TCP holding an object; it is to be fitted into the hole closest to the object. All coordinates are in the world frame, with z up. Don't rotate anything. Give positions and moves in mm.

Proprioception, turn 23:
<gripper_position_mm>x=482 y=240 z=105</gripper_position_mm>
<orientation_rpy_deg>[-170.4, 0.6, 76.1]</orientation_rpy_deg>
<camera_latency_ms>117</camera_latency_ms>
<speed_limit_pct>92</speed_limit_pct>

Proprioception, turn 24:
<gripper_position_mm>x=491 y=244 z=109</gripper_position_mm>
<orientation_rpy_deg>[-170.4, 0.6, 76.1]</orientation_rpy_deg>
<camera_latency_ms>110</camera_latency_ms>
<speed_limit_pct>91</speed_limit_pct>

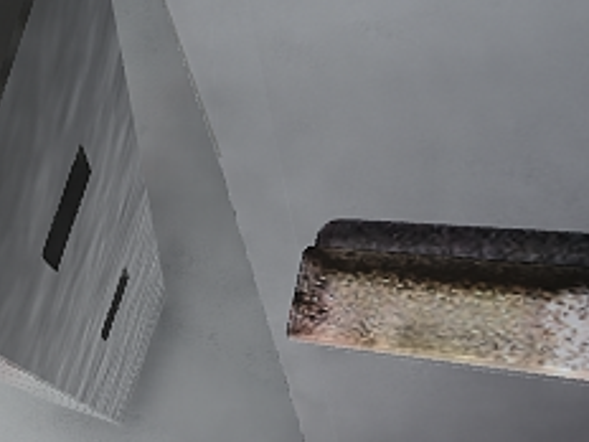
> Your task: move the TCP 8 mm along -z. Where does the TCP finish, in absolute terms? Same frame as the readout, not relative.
x=491 y=244 z=101
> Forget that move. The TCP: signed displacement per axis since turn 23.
x=9 y=4 z=4
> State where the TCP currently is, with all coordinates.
x=491 y=244 z=109
